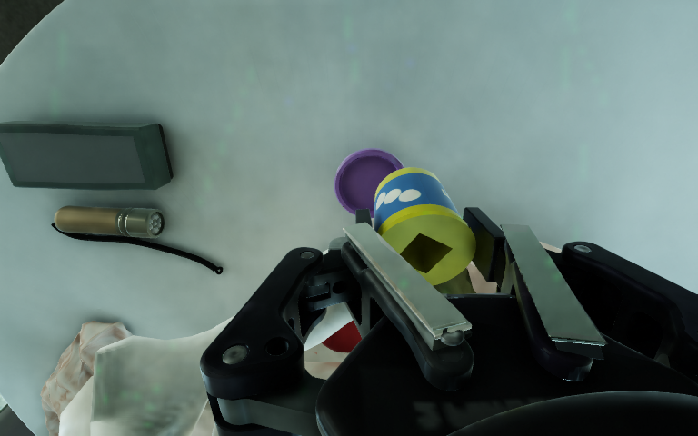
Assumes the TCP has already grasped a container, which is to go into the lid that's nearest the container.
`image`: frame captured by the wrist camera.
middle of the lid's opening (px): (370, 186)
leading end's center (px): (407, 195)
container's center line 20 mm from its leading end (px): (413, 216)
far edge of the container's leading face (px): (409, 220)
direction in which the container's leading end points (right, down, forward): [-0.01, -0.62, 0.78]
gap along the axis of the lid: 37.6 mm
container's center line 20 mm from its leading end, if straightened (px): (411, 209)
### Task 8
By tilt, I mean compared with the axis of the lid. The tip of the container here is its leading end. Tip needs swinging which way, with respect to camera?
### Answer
Away from the camera.
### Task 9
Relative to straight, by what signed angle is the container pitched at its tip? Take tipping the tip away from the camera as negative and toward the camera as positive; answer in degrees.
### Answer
+13°
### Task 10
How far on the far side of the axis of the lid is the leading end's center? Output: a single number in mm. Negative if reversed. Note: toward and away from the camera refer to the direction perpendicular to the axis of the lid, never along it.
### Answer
-5.7
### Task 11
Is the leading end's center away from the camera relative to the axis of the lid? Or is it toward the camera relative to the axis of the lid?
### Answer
toward
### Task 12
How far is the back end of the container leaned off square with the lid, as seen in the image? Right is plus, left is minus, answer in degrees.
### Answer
2°
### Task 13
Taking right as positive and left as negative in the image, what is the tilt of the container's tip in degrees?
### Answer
-2°
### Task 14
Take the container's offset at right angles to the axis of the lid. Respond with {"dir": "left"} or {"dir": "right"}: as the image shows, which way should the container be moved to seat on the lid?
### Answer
{"dir": "left"}
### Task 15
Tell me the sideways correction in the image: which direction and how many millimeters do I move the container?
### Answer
Left, 22.4 mm
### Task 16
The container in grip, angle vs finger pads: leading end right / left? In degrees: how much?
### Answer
0°
